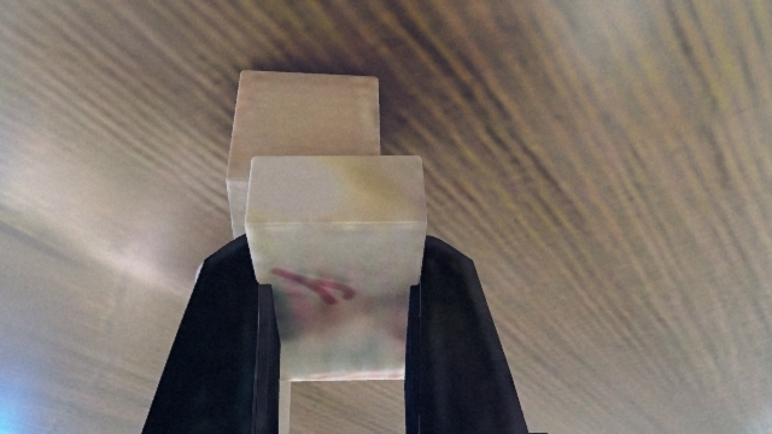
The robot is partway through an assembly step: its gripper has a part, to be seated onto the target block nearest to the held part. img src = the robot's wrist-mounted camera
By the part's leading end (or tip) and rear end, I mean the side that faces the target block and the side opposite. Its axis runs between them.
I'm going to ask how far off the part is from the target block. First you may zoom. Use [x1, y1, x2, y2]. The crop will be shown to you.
[180, 50, 560, 430]
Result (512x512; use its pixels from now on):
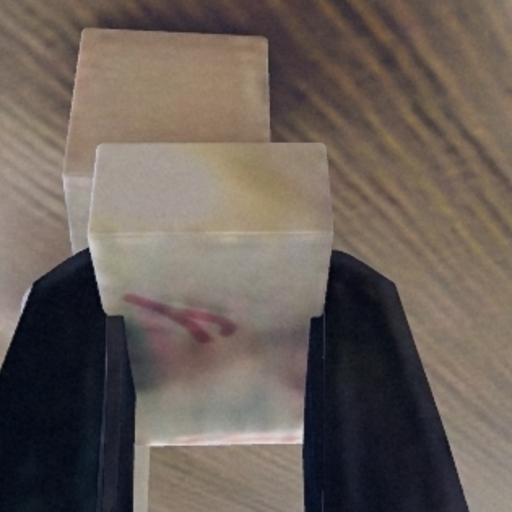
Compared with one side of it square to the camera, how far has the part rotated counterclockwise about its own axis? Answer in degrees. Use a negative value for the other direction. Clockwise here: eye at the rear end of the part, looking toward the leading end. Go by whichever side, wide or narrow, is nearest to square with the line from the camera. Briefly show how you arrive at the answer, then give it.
Across its leading end, its midline runs from (120, 273) to (311, 271)
Square to the camera, that would run from (120, 272) to (311, 272)
So it's rolled about 1° counterclockwise
=> 1
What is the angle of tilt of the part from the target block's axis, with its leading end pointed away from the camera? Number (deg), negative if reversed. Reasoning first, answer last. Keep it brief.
If it were straight, the part would be seen about 57° from end-on
It's seen about 56° from end-on
Its rear end leans 57 - 56 = 1° closer to the camera, so its leading end points farther from the camera
=> 1
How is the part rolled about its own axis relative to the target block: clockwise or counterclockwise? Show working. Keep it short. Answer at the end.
Across its leading end, its midline runs from (120, 273) to (311, 271)
Matched to the target block, that would run from (120, 269) to (311, 274)
So it's rolled about 4° counterclockwise
=> counterclockwise
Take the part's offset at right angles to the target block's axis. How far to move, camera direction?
5.3 mm toward the camera.
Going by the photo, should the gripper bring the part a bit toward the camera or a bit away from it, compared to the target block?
A bit toward the camera, 5.3 mm.
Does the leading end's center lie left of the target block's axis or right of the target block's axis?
right
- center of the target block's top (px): (167, 238)
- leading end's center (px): (216, 272)
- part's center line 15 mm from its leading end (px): (216, 360)
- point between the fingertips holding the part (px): (215, 303)
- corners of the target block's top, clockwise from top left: (59, 174), (273, 182), (256, 292), (75, 287)
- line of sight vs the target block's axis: 55°
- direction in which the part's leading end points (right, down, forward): [-0.04, -0.80, 0.60]
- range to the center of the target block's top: 13.8 cm
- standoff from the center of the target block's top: 2.2 mm
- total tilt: 1°
